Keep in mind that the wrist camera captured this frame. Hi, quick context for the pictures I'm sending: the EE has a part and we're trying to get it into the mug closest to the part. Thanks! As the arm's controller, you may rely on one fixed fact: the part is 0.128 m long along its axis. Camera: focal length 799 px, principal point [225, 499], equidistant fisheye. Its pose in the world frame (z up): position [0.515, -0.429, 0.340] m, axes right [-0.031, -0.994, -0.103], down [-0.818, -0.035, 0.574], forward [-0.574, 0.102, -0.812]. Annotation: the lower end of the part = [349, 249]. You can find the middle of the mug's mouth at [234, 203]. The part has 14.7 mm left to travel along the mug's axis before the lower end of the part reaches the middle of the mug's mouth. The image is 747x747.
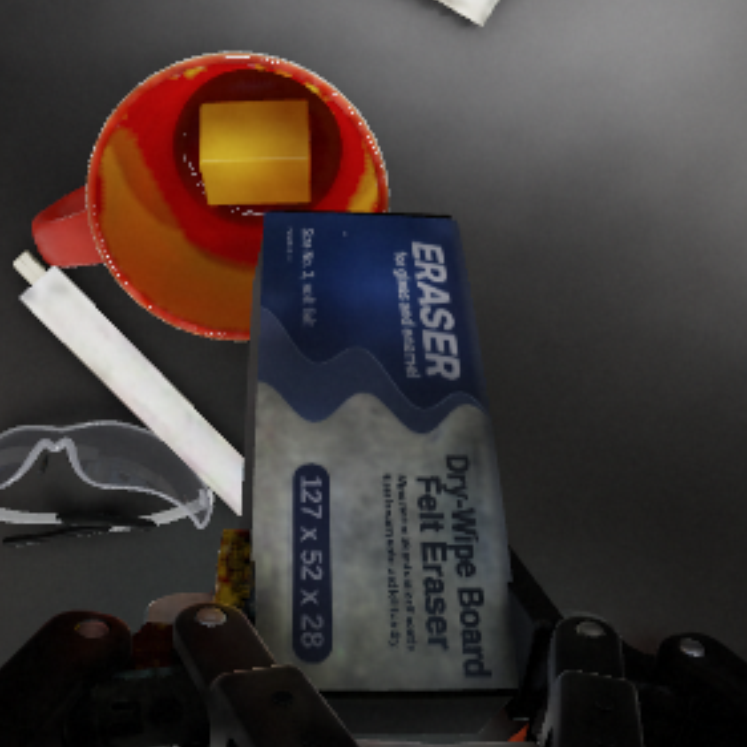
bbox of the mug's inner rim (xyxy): [93, 62, 379, 333]
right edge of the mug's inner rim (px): [378, 220]
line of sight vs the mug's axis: 15°
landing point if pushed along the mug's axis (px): [347, 234]
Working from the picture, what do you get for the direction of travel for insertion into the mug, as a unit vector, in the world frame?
[0.00, 0.00, -1.00]
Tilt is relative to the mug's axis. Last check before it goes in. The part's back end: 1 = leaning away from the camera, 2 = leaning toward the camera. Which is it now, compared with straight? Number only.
1
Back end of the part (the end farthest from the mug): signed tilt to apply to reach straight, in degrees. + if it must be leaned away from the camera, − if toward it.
-24°
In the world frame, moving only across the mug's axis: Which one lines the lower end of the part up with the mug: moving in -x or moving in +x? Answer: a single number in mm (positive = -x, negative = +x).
-9
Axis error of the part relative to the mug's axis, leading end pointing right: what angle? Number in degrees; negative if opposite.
-6
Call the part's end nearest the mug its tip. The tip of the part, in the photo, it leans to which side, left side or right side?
left
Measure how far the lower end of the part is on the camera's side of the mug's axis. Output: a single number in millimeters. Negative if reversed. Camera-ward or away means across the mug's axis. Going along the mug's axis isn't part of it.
-6
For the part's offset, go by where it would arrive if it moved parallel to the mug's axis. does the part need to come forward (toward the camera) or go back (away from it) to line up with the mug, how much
forward, 6 mm
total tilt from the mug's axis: 25°
